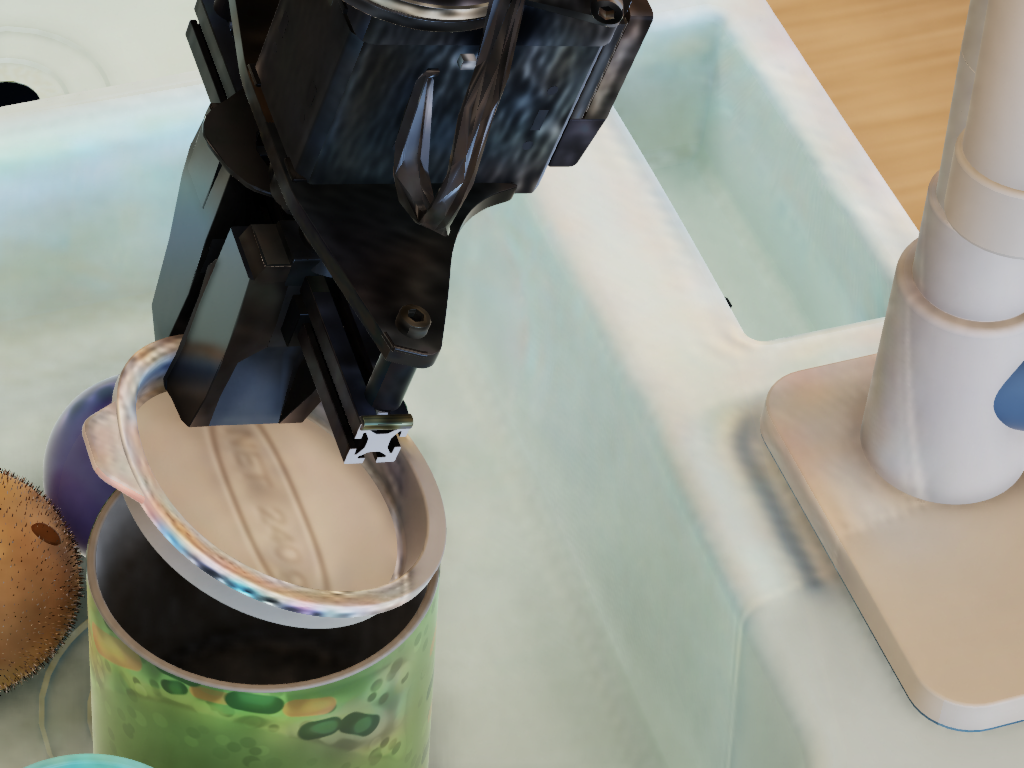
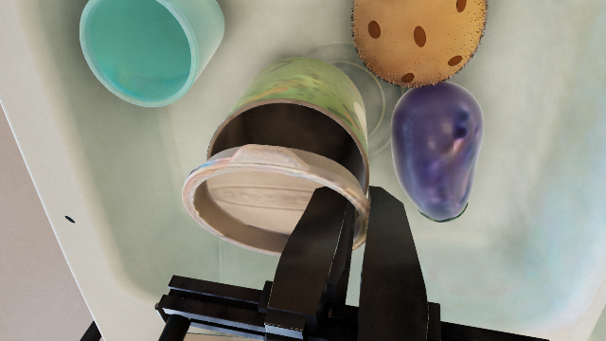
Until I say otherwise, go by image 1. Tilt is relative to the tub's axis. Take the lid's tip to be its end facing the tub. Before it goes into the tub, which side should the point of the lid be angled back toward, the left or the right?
It should be angled back toward the right.
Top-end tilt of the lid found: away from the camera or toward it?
The top end is tilted 4° away from the camera.
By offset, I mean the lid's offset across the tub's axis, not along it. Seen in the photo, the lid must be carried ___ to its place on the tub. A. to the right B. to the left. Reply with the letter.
A
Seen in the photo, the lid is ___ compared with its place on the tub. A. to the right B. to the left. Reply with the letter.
B
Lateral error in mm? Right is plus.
-1.3 mm
